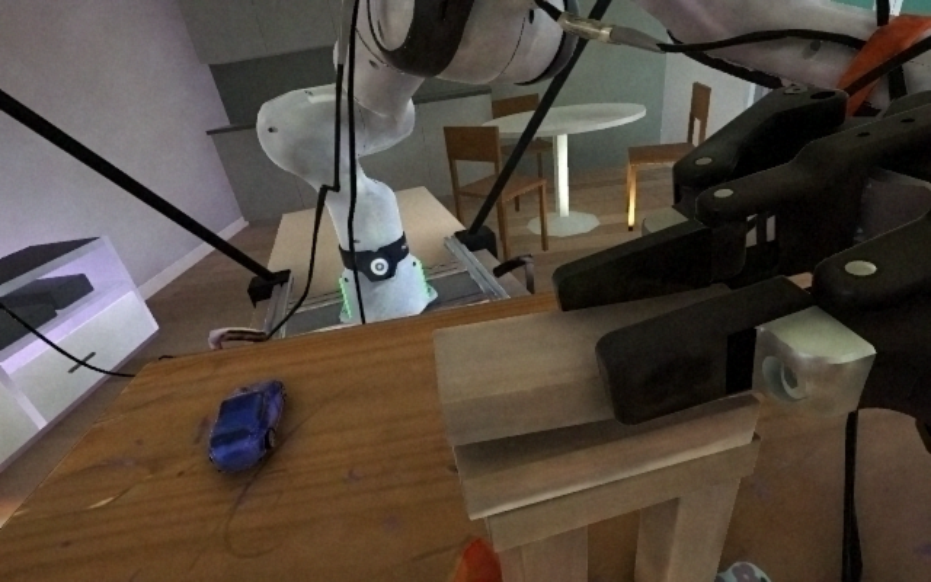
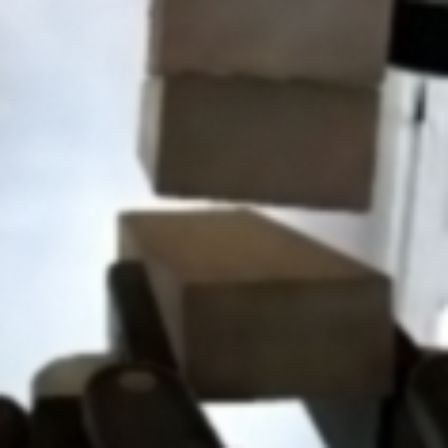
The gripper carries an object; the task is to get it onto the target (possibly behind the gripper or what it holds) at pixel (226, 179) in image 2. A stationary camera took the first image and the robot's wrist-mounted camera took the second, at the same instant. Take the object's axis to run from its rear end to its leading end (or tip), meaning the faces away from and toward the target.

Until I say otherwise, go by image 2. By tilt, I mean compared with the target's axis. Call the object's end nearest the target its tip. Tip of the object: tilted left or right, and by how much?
Left by 6°
